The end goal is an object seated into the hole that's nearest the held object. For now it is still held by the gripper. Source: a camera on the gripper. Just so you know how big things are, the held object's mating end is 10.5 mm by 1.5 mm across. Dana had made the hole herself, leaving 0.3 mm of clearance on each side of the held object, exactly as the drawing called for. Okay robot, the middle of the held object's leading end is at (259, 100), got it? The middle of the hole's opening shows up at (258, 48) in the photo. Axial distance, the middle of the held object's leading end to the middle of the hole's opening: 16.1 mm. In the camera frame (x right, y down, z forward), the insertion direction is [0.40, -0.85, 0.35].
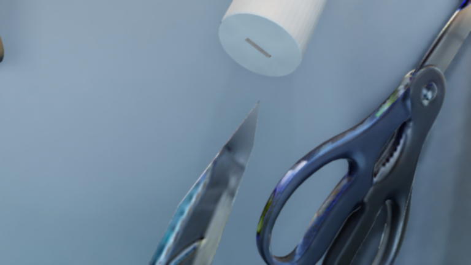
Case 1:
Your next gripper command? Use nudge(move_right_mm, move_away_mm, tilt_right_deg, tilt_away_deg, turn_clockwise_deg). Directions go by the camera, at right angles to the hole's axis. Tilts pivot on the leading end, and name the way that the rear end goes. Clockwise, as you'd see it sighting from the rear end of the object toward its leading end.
nudge(-8.6, -5.3, -1, -4, 9)
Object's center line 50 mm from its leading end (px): (200, 233)
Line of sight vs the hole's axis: 54.1 degrees
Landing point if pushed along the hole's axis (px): (275, 65)
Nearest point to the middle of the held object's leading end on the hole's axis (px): (240, 83)
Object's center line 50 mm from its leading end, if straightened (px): (198, 232)
